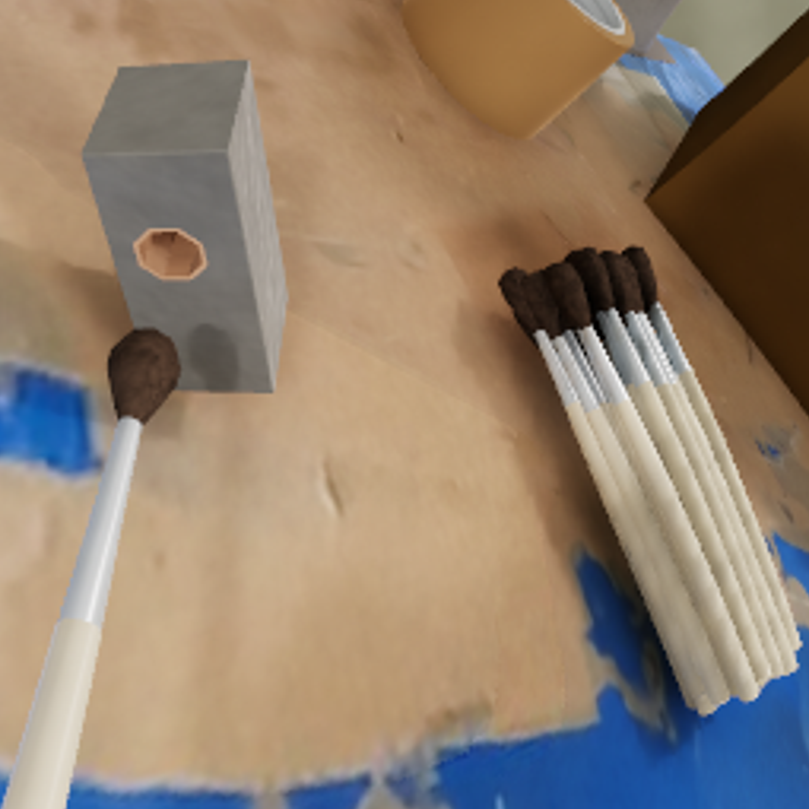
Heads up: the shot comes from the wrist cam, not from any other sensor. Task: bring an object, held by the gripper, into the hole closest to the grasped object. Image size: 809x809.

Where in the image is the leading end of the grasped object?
(150, 340)

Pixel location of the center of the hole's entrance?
(170, 255)

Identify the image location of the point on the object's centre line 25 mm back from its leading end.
(123, 448)

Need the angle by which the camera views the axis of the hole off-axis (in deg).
45

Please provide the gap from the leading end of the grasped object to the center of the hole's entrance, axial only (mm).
29.9

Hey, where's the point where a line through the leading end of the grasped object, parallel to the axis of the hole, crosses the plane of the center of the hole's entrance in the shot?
(181, 228)

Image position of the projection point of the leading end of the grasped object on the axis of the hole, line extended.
(139, 366)

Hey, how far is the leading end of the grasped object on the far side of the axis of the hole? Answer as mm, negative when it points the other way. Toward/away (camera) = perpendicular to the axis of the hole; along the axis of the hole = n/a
-8.2

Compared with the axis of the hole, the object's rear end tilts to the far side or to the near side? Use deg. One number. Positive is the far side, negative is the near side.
-5

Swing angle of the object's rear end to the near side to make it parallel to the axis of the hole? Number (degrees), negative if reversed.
-5
